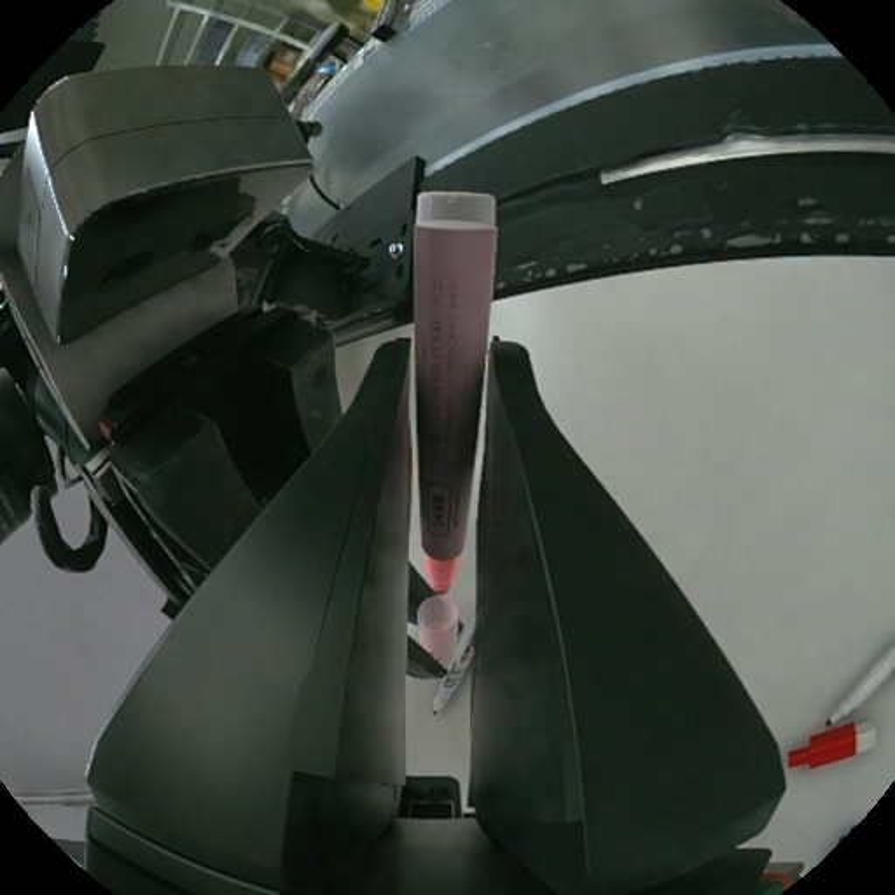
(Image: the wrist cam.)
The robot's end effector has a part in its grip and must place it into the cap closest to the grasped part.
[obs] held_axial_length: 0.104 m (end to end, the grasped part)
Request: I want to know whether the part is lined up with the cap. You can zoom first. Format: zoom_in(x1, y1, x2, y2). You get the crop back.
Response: zoom_in(330, 520, 510, 700)
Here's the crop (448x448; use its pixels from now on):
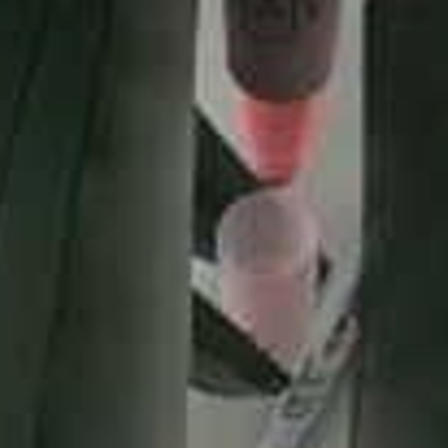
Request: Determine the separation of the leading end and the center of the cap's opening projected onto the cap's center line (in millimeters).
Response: 3.2 mm
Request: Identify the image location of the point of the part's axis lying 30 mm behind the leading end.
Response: x=280, y=40
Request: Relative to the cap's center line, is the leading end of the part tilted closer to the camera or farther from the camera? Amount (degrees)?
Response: Closer, 1°
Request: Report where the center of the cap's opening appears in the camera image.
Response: x=268, y=236
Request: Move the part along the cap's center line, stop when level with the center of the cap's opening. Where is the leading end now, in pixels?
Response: x=274, y=196
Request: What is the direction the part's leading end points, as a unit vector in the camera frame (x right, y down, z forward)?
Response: [-0.03, 0.77, 0.64]
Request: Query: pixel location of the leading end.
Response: x=274, y=185
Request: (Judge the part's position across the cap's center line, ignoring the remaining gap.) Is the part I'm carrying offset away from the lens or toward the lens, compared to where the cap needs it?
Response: It's offset away from the lens.
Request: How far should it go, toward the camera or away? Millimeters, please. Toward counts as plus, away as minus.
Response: +5.6 mm
